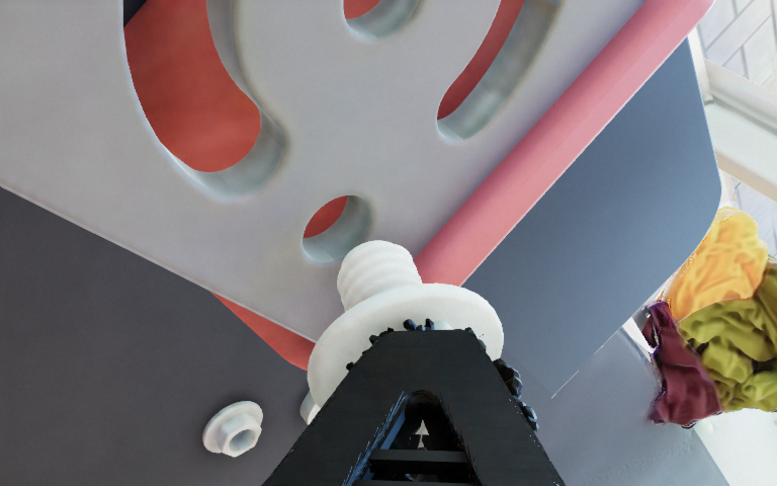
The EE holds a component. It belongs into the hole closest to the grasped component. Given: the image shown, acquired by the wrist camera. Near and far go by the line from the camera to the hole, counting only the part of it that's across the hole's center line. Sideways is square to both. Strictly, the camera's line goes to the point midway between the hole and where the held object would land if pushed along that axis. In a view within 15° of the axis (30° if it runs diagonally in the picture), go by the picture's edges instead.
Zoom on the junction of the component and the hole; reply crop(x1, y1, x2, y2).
crop(250, 110, 510, 370)
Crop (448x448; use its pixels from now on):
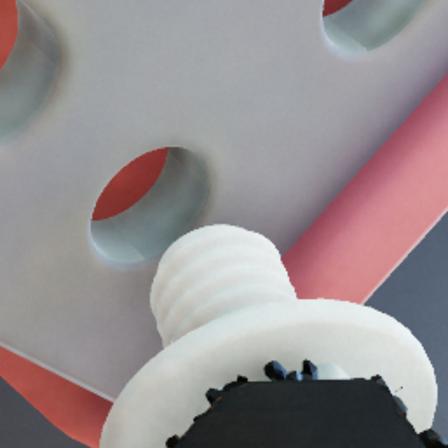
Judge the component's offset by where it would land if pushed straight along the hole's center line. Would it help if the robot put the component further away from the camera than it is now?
No
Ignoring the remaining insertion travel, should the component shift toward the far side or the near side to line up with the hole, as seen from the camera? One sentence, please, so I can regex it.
It should shift toward the near side.
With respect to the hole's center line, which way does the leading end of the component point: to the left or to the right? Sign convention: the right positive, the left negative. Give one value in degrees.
17
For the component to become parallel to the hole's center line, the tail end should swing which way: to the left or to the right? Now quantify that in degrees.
Right, 17°
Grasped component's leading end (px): (213, 267)
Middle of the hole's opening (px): (152, 207)
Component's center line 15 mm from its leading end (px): (249, 365)
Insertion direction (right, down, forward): [-0.57, -0.54, 0.62]
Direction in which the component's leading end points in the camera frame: [-0.26, -0.65, 0.72]
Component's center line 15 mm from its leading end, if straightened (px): (293, 348)
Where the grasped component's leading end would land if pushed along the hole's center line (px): (167, 221)
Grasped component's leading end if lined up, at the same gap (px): (198, 254)
